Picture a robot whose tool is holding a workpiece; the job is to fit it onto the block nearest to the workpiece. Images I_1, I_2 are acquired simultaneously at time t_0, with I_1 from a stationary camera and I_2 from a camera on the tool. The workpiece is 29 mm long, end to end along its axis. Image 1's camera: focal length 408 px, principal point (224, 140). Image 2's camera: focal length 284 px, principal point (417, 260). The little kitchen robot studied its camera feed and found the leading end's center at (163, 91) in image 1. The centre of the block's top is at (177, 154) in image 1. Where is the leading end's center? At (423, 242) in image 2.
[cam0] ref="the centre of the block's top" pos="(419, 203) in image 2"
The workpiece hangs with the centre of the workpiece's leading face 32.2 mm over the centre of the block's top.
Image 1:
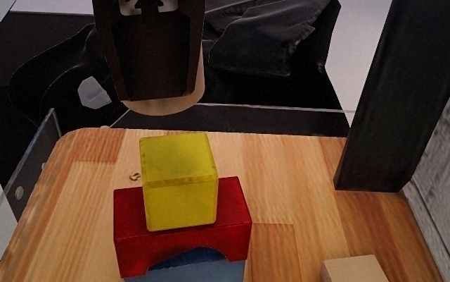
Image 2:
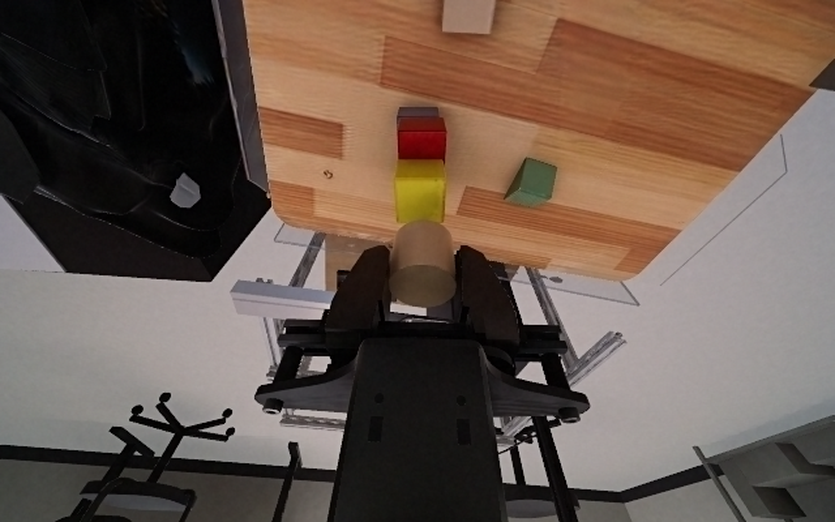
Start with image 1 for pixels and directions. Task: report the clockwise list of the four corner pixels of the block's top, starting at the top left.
(138, 136), (205, 129), (219, 175), (143, 184)

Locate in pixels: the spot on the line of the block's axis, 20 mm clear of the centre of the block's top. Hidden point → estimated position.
(175, 115)

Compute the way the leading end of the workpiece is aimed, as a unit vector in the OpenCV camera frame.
[0.03, 0.76, 0.65]

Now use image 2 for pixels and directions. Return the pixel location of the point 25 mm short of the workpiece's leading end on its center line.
(422, 280)

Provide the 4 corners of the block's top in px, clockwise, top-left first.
(392, 179), (445, 179), (443, 224), (396, 224)

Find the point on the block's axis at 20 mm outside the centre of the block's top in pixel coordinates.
(419, 222)

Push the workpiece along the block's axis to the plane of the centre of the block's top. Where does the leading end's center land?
(423, 209)

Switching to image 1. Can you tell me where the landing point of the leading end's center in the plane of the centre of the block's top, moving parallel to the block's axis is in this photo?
(167, 159)

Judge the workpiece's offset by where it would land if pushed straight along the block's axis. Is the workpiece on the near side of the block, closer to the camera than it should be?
Yes

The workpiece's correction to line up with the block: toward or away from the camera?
Away

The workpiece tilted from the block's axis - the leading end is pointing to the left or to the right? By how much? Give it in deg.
right, 4.2 degrees

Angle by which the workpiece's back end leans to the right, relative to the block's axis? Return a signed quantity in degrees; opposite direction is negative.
-4.2
